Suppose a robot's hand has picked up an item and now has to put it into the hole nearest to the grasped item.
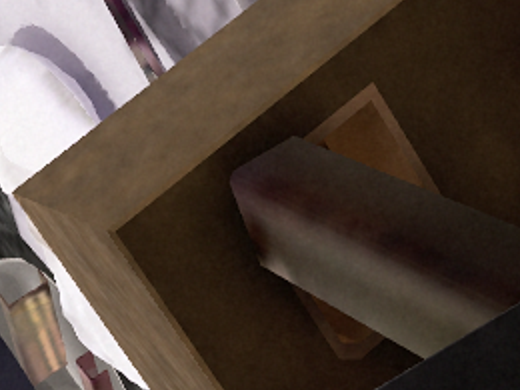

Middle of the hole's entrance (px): (359, 227)
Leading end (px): (278, 204)
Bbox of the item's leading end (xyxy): [226, 135, 328, 271]
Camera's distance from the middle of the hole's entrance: 9.5 cm
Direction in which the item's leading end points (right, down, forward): [-0.41, -0.20, 0.89]
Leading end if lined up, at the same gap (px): (370, 229)
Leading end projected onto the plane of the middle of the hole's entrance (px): (268, 201)

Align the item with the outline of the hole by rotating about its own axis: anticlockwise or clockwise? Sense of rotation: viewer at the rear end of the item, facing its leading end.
Anticlockwise

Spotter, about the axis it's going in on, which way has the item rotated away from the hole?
Clockwise

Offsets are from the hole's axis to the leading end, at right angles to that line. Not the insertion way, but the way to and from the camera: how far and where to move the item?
6.7 mm farther from the camera

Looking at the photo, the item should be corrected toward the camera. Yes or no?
No

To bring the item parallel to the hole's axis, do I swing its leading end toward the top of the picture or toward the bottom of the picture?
Down

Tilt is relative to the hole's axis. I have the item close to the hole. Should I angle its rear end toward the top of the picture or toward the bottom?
Top

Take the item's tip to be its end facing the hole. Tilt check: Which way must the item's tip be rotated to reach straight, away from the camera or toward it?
The tip must be rotated 6° away from the camera.

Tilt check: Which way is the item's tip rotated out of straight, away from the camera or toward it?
The tip is rotated 6° toward the camera.
